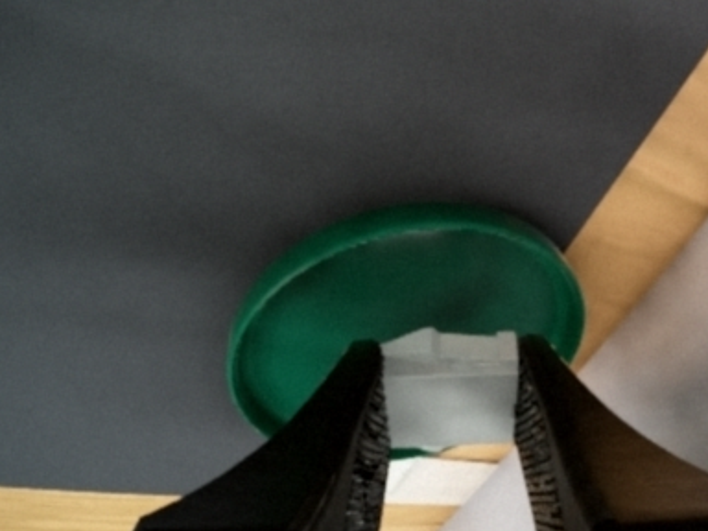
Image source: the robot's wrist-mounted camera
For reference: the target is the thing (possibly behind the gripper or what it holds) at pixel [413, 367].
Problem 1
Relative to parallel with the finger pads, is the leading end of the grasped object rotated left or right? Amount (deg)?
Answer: 0 deg

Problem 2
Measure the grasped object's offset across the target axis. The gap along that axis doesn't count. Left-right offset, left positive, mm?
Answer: -6.7 mm

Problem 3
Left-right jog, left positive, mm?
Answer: 6.7 mm

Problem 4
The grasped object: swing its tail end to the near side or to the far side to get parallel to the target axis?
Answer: far side

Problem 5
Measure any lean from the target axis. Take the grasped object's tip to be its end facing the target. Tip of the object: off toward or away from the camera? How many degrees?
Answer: Away, 8°

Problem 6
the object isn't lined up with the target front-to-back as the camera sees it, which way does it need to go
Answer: back, away from the camera
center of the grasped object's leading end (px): (448, 378)
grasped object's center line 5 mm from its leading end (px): (448, 397)
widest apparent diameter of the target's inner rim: 353 px
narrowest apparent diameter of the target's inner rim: 218 px
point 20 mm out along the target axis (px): (432, 437)
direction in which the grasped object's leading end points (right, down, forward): [-0.01, -0.76, 0.64]
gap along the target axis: 16.8 mm
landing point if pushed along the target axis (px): (430, 317)
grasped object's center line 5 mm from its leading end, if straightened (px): (454, 397)
